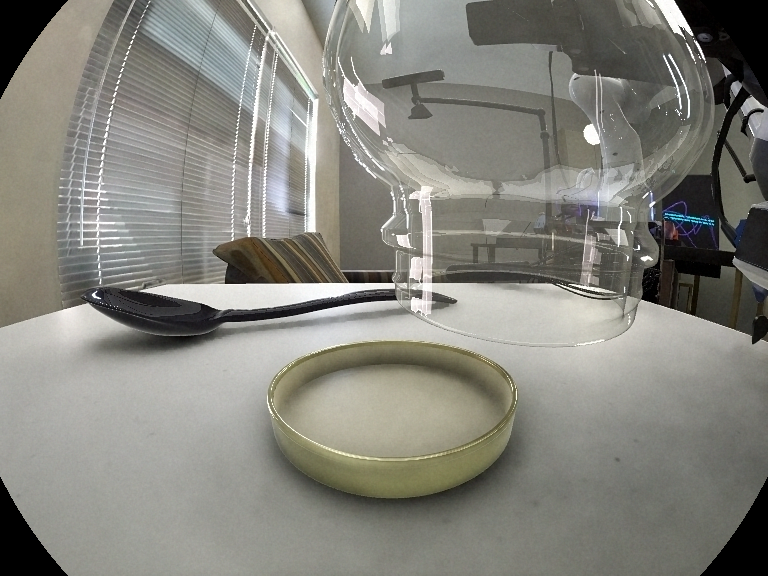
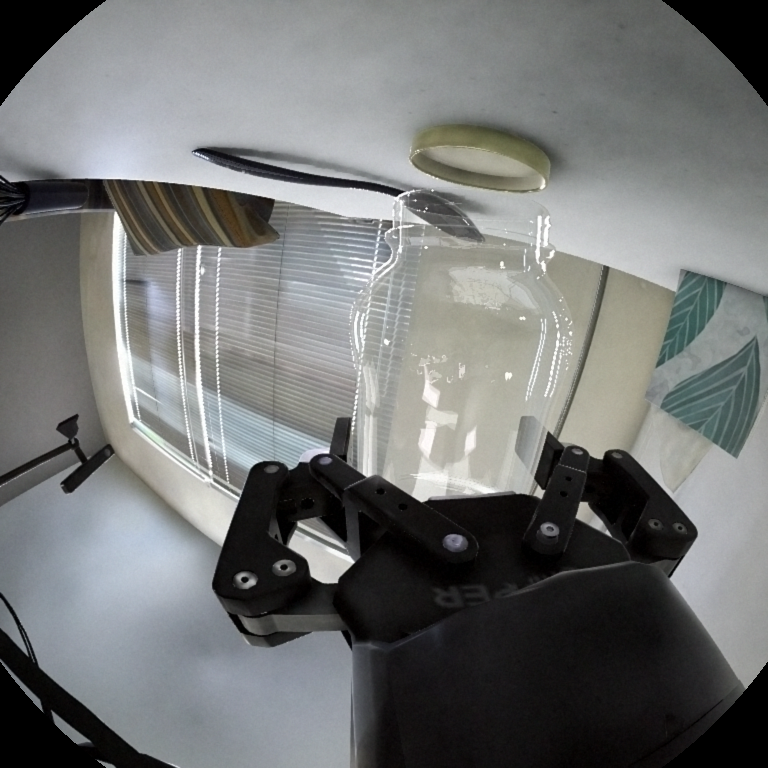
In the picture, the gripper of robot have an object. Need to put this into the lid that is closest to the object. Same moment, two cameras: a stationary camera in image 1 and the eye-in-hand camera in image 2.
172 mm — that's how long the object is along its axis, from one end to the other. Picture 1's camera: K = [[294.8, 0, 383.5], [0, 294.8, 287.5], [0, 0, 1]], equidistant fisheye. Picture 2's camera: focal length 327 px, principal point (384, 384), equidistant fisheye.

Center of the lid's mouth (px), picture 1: (392, 379)
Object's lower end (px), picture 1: (516, 295)
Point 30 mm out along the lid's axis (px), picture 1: (392, 265)
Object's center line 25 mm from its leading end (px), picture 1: (521, 190)
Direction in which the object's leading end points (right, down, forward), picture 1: [0.02, 0.96, 0.26]
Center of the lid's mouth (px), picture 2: (478, 172)
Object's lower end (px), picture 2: (472, 205)
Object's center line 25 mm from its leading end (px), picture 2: (468, 269)
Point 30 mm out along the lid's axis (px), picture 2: (469, 231)
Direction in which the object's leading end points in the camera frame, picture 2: [0.04, -0.94, -0.35]
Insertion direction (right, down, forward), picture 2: [0.14, -0.91, -0.38]
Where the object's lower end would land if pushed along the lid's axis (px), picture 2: (479, 151)
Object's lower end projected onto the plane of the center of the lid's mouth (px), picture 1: (506, 383)
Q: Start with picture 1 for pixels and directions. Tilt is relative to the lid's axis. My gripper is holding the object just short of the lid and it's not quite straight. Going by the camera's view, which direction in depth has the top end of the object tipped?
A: Toward the camera
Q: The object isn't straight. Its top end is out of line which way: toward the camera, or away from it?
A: toward
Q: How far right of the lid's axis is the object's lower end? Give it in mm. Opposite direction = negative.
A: +30.4
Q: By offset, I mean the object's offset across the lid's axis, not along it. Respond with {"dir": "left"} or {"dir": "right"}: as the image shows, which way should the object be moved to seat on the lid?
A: {"dir": "left"}
